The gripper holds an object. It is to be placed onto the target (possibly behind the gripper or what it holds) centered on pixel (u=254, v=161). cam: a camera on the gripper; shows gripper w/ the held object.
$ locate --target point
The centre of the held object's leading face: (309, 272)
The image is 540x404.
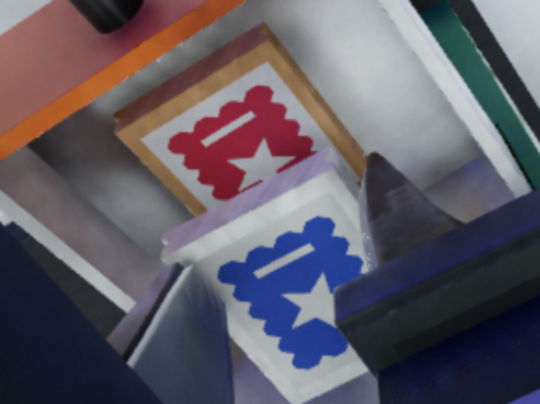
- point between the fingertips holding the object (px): (275, 232)
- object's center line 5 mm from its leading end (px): (312, 292)
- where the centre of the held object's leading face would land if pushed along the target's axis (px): (285, 188)
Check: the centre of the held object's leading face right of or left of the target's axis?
right
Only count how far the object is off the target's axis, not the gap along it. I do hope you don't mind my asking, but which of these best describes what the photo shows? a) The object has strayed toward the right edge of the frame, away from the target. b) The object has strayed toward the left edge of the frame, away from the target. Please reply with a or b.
a
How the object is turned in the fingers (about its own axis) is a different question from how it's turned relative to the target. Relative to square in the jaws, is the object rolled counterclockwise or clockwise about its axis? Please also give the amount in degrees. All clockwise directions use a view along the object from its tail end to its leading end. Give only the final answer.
1 deg clockwise
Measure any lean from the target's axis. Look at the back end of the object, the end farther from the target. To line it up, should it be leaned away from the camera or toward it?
Away
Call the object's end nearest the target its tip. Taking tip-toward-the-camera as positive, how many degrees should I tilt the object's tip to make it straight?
5 degrees
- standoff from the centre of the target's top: 2.21 cm
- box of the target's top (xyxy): [112, 38, 380, 267]
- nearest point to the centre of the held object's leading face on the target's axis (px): (276, 245)
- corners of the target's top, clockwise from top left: (112, 133), (269, 38), (380, 186), (241, 267)
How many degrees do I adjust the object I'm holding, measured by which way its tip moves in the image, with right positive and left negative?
-6°
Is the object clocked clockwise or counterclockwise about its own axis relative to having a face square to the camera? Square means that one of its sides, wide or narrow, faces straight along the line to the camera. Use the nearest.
counterclockwise
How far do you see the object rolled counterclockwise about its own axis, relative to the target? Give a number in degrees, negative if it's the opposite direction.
0
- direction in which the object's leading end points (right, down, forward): [-0.13, -0.50, 0.85]
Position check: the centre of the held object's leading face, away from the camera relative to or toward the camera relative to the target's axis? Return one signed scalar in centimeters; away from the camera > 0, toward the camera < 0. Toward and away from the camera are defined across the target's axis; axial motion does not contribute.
0.83
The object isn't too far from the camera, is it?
Yes, it is.
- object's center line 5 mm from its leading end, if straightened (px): (315, 293)
